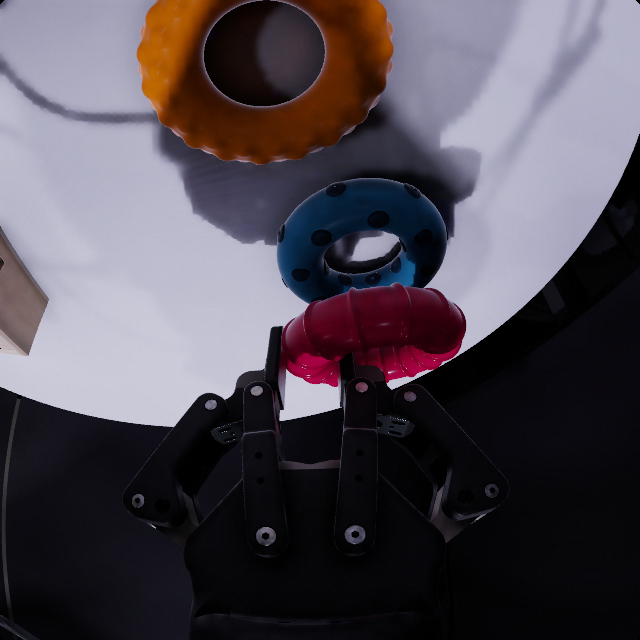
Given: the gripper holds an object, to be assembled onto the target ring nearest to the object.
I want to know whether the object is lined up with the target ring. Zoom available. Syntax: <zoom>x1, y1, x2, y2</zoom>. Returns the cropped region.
<zoom>220, 140, 510, 430</zoom>
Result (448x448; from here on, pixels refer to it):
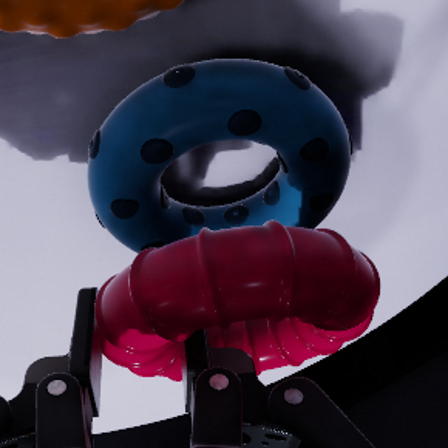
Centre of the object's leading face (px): (232,278)
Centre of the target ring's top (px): (229,206)
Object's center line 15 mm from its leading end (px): (238,320)
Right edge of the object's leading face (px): (346,258)
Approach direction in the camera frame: [-0.08, -0.84, 0.54]
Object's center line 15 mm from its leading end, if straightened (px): (239,317)
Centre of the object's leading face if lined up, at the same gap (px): (239,253)
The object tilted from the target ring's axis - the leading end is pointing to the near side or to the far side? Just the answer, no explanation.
Near side
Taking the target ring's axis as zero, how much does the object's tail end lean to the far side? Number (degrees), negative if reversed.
8
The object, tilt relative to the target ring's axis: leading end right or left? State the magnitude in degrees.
Right, 2 degrees
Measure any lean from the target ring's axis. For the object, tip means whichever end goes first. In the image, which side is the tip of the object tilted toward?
Right
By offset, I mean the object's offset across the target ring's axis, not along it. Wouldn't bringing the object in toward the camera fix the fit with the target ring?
Yes
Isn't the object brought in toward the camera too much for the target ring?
No
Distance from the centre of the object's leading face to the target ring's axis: 14.6 mm
